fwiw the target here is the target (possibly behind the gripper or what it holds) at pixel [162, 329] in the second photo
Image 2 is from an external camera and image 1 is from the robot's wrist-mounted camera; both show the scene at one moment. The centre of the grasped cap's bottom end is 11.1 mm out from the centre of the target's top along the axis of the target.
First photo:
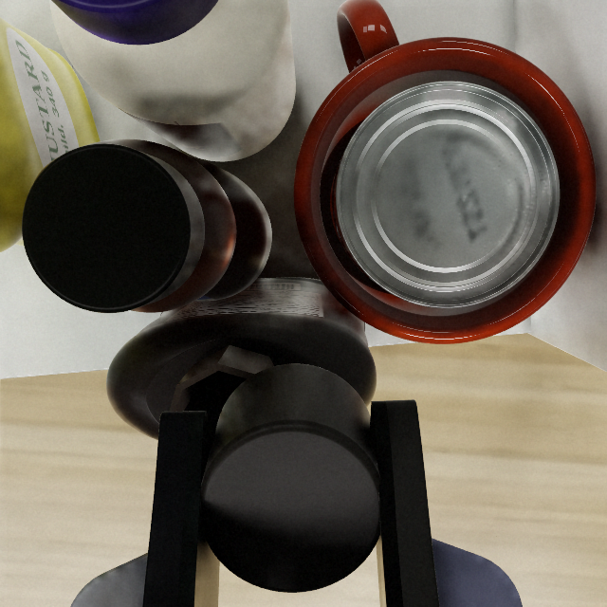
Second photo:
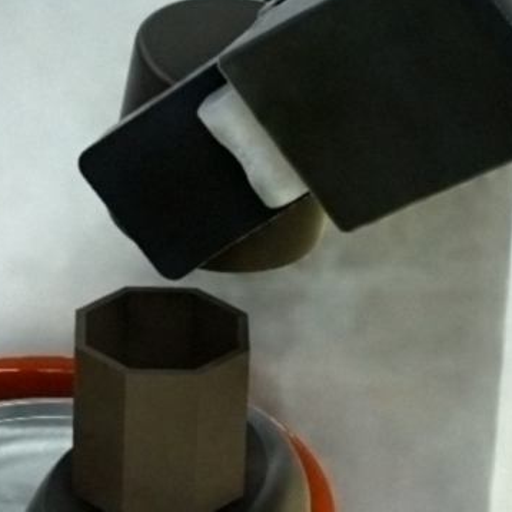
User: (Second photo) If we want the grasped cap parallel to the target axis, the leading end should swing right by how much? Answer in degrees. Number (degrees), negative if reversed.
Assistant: +7

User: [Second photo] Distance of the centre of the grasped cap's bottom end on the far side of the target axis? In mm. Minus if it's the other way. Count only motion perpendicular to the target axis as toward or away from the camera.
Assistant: +12.9

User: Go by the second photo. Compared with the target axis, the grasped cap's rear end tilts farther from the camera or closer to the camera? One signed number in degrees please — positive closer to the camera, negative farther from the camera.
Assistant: +4

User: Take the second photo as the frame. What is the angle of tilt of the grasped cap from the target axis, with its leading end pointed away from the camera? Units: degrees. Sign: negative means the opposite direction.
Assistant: +4
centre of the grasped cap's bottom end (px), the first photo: (294, 439)
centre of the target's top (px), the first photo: (225, 423)
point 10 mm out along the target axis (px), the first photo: (219, 437)
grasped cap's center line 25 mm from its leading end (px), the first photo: (291, 504)
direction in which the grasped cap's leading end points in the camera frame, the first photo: [0.01, -0.23, 0.97]
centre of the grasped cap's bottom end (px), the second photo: (213, 212)
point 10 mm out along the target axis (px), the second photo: (163, 264)
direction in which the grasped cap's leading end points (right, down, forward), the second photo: [-0.13, 0.84, 0.52]
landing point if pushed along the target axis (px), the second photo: (211, 283)
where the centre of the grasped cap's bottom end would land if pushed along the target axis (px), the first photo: (295, 423)

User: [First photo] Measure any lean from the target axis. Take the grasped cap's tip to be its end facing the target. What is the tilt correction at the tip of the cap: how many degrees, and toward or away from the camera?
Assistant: 7° away from the camera

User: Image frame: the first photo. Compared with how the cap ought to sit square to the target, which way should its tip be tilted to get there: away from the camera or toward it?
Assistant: Away from the camera

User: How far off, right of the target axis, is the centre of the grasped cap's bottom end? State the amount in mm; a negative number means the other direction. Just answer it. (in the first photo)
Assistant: +14.1
